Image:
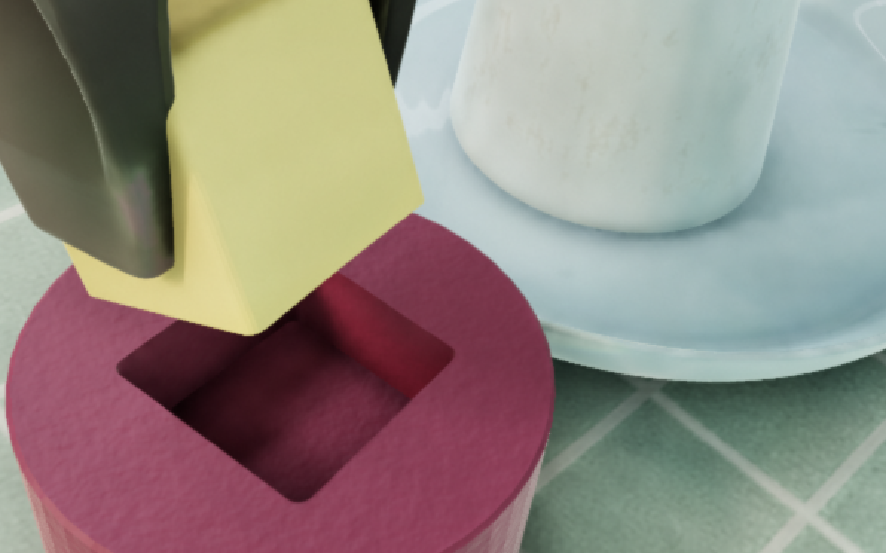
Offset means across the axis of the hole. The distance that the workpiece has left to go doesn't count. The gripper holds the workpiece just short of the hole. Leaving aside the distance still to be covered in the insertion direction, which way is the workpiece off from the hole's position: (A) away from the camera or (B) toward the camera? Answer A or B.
A
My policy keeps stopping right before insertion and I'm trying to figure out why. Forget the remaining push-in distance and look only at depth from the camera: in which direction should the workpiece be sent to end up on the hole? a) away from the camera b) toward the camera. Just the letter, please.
b
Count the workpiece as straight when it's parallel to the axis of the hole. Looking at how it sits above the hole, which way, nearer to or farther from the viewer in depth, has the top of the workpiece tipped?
Away from the viewer
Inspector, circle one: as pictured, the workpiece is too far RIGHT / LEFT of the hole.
Left
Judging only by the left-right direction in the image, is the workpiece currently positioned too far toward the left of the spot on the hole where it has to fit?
Yes
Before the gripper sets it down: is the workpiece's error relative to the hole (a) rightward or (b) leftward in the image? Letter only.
b
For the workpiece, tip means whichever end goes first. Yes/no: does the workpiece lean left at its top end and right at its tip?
yes
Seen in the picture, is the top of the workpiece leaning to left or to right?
left
